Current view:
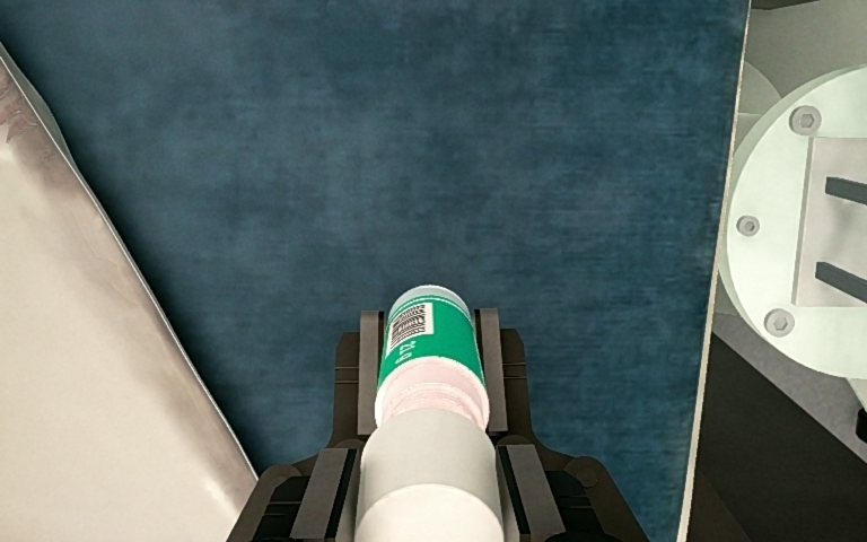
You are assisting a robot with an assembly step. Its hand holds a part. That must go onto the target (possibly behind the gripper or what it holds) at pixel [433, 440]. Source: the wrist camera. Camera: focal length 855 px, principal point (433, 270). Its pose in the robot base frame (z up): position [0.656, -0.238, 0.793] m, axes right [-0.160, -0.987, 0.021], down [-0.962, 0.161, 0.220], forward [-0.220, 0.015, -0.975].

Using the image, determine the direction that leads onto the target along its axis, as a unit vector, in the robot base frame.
[0.00, 0.00, -1.00]

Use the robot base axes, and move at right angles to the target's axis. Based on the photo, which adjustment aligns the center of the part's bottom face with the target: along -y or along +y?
-y

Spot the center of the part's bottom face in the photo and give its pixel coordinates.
(429, 466)

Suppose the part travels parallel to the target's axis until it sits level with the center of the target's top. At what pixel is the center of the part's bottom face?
(428, 439)

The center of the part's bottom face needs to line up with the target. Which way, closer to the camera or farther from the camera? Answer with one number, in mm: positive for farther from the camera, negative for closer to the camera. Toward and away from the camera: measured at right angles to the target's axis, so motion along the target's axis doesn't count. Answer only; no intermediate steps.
0

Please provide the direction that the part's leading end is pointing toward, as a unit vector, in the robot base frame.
[0.15, -0.04, -0.99]

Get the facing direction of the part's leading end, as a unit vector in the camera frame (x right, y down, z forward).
[-0.01, -0.37, 0.93]

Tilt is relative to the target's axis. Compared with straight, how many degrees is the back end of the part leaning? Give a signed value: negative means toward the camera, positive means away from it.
+9°

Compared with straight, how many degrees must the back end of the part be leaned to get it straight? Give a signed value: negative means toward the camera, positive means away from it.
-9°

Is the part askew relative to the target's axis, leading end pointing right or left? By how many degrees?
right, 1°

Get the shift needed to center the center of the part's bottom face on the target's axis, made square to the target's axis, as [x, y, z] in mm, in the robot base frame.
[-0.4, -0.9, 0.0]

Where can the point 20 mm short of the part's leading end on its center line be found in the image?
(429, 533)

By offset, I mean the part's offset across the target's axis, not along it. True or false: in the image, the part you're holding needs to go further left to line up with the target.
False

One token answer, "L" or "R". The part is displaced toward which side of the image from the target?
L
